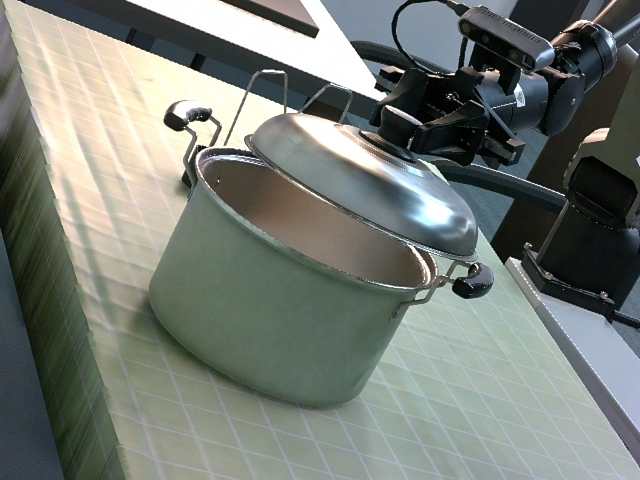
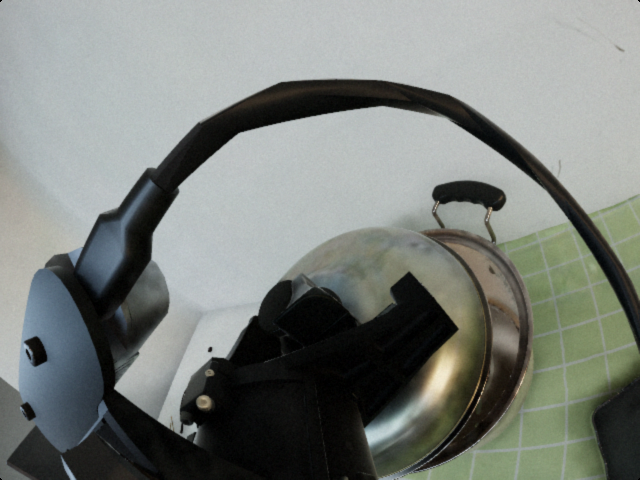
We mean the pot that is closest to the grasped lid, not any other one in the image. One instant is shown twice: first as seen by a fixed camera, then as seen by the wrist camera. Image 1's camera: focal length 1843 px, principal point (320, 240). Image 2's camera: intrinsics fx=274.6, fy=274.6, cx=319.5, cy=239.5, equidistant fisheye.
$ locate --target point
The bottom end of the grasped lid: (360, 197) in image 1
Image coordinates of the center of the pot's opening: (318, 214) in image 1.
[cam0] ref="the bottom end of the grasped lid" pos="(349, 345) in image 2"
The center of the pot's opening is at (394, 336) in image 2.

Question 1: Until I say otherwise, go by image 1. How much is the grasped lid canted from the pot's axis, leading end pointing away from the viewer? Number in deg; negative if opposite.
-6.8

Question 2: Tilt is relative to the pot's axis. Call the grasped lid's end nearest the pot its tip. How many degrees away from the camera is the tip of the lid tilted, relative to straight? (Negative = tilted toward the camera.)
-6.8°

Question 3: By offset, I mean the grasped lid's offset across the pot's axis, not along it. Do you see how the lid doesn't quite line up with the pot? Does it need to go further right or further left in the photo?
It needs to go further left.

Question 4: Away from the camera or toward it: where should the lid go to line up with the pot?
Away from it

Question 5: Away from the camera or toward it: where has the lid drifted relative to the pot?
Toward it

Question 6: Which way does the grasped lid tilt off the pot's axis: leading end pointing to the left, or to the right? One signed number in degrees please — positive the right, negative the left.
0.0
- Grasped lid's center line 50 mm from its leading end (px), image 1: (388, 144)
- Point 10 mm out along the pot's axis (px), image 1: (323, 204)
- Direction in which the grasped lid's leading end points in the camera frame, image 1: [-0.45, 0.87, 0.19]
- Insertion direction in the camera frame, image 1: [-0.44, 0.85, 0.31]
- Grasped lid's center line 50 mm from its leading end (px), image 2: (306, 322)
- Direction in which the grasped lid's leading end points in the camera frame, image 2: [0.63, 0.56, 0.54]
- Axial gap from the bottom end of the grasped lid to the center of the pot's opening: 32.5 mm
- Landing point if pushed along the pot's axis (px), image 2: (372, 358)
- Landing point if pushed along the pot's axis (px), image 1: (343, 231)

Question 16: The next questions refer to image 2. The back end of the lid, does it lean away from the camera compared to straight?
No

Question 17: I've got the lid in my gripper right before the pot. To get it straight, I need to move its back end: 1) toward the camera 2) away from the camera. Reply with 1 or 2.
2

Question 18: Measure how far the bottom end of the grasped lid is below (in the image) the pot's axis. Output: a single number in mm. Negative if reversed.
25.0

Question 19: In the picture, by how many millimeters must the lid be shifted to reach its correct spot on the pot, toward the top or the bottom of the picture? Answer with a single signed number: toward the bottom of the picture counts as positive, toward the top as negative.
-25.0 mm
